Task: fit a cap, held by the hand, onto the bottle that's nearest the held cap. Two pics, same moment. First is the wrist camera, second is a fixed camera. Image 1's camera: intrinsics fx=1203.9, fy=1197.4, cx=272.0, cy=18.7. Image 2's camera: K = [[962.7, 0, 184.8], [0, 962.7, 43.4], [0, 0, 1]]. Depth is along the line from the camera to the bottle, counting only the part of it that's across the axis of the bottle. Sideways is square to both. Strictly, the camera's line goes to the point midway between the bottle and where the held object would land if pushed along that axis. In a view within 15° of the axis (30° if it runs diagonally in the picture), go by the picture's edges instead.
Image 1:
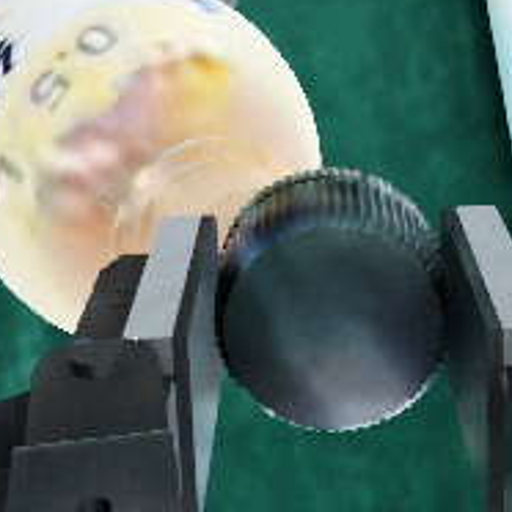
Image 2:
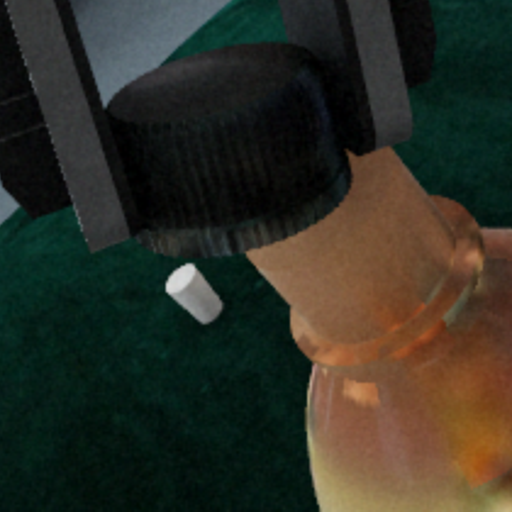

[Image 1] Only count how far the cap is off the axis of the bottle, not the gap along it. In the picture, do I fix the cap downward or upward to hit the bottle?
Fix it downward in the picture.
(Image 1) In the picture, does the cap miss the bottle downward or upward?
It misses upward in the picture.
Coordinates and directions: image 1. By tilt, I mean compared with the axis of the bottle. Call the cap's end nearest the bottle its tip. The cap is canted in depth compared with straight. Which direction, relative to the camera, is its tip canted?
Away from the camera
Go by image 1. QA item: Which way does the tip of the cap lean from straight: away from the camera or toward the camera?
The tip leans 16° away from the camera.
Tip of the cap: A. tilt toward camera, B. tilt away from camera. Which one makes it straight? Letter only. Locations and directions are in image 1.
A
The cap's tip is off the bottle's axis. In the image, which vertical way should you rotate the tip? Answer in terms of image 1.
Down
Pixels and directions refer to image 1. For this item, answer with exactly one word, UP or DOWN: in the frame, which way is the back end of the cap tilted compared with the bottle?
DOWN
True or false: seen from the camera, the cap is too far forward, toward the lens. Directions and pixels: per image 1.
False
